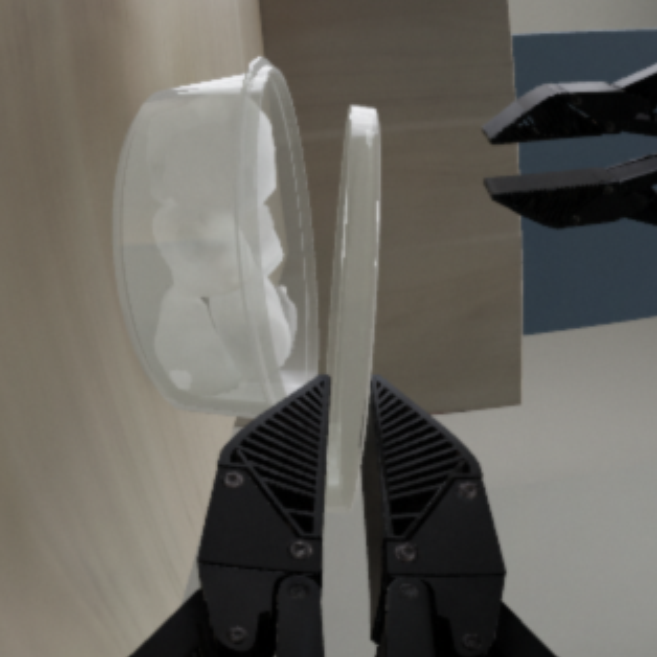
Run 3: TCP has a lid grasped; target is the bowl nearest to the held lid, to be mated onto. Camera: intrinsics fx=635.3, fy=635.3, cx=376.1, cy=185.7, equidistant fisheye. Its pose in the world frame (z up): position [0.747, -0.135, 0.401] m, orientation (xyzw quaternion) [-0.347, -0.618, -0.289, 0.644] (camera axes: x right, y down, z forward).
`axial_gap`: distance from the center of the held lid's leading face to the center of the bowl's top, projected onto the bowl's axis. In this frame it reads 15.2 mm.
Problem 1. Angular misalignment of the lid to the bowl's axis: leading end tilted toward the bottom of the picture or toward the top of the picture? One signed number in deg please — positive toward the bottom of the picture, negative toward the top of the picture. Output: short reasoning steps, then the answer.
Leading end at (332,308)
10 mm back along its center line: (358,310)
If it were straight, that would be at (358,306)
The difference has a component of 4.0 px toward the bottom of the picture
At about 2.58 px/mm, that's 4.0 / 2.58 = 1.6 mm
Its rear end leans asin(1.6 / 10) = 9° that way, so its leading end points toward the top of the picture
Answer: -9
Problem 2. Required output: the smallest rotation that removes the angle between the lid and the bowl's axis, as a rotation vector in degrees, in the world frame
[9, -5, 0]
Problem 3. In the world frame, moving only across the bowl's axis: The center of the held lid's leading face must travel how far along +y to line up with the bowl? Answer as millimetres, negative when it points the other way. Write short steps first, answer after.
Move toward the bottom of the picture ≈ -26.2 mm, along [0.88, 0.48, 0.00]
Move to the far side ≈ 15.3 mm, along [-0.48, 0.88, 0.00]
y: -26.2 × 0.48 + 15.3 × 0.88 = 0.9 mm
Answer: 0.9
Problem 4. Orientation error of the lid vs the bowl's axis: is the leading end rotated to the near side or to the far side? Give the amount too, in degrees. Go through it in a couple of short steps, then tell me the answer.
If it were straight, the lid would be seen about 85° from end-on
It's seen about 91° from end-on
Its rear end leans 91 - 85 = 6° to the far side, so its leading end points to the near side
Answer: near side, 6°
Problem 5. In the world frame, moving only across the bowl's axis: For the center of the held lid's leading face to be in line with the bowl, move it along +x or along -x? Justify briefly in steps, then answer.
Move toward the bottom of the picture ≈ -26.2 mm, along [0.88, 0.48, 0.00]
Move to the far side ≈ 15.3 mm, along [-0.48, 0.88, 0.00]
x: -26.2 × 0.88 + 15.3 × -0.48 = -30.4 mm
Answer: -x
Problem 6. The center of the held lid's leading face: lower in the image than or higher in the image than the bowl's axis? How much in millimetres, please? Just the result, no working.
lower, 26.2 mm
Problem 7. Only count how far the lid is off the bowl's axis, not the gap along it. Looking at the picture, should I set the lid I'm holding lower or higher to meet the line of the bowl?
higher
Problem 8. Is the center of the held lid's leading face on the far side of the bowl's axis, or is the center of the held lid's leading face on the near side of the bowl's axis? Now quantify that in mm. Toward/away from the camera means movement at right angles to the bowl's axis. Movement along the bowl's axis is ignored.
Hard to tell from this view: somewhere between 35.0 mm to the near side and 11.0 mm to the near side. I'd look again from closer, or from another side.
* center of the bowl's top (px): (293,245)
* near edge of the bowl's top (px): (257,235)
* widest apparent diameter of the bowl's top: 363 px
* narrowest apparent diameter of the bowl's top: 55 px
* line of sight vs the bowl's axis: 82°
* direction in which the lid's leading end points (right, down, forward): [-0.99, -0.08, -0.07]
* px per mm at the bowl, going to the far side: 0.4
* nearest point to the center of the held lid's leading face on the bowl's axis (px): (330,242)
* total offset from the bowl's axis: 30.4 mm
